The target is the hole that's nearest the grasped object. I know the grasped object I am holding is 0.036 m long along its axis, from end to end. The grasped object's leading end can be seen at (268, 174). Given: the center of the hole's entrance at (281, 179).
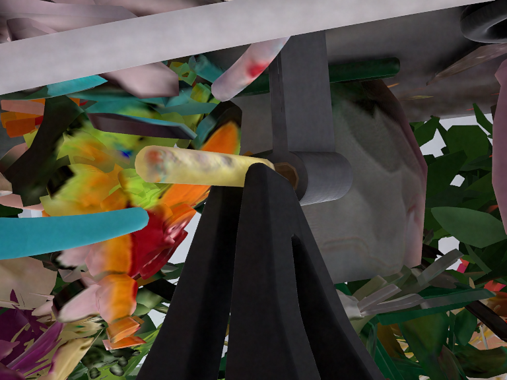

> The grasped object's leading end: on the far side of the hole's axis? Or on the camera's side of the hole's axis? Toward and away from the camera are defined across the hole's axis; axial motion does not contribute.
Camera's side

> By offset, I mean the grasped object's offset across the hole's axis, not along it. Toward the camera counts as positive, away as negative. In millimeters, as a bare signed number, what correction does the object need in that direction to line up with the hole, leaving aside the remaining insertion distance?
-3.2

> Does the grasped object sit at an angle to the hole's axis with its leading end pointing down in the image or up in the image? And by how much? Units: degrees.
Down, 5°

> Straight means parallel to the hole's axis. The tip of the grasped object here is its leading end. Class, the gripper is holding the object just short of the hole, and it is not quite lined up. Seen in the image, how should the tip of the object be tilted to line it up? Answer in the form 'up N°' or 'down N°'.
up 5°

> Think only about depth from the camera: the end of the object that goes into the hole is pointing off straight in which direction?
Toward the camera

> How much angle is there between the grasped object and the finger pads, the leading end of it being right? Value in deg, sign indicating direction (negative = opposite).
11
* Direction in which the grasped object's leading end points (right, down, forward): [0.60, 0.03, 0.80]
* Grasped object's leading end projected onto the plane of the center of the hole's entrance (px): (293, 172)
